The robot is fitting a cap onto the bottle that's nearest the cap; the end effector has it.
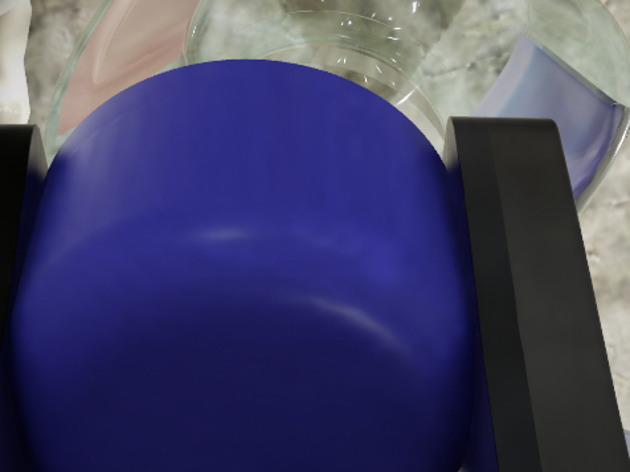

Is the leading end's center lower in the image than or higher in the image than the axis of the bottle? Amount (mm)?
0.5 mm higher
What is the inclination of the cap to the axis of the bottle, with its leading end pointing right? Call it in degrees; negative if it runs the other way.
-4.6
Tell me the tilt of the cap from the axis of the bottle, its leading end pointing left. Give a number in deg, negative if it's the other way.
4.6
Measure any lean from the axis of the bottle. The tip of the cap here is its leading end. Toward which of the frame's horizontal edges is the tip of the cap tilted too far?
Toward the top edge
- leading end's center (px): (249, 242)
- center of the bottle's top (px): (307, 218)
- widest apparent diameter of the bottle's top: 311 px
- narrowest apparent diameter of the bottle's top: 297 px
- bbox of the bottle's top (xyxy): [155, 63, 464, 364]
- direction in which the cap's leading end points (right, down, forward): [-0.01, -0.59, 0.81]
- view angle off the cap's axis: 37.5°
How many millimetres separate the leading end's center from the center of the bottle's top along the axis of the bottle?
Unclear from nearly end-on: roughly 1 to 12 mm. A look from the side would help.
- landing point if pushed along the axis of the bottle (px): (262, 212)
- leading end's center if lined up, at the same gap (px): (300, 250)
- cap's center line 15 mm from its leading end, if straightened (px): (222, 306)
